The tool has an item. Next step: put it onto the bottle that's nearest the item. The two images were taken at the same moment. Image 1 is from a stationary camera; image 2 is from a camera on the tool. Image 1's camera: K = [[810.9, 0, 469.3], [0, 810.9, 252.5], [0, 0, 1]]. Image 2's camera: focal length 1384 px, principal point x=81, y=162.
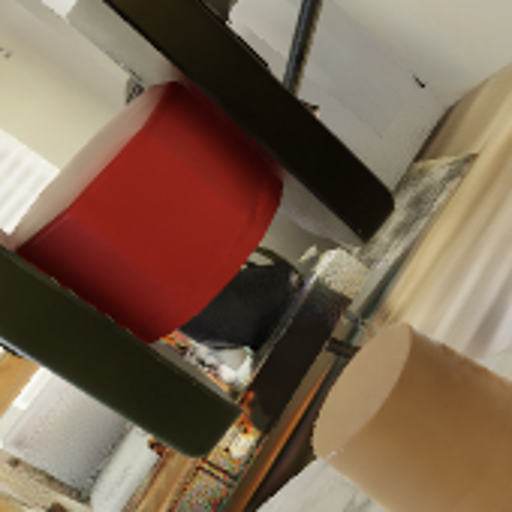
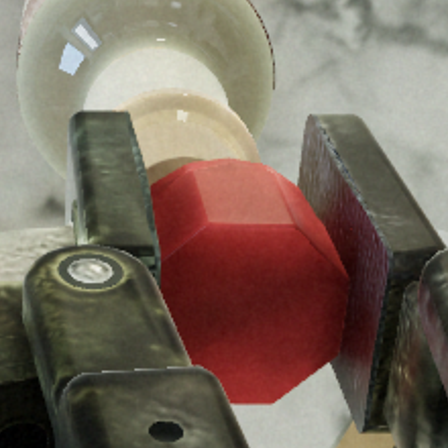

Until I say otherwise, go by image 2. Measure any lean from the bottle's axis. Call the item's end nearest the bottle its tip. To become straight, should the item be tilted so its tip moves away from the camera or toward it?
It should be tilted so its tip moves away from the camera.
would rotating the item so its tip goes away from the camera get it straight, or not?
yes
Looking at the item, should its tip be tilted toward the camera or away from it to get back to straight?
away
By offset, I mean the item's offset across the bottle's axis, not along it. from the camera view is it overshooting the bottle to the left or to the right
to the right
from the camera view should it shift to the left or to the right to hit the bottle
to the left
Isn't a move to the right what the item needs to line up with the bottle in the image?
No
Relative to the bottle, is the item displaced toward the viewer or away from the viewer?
Toward the viewer
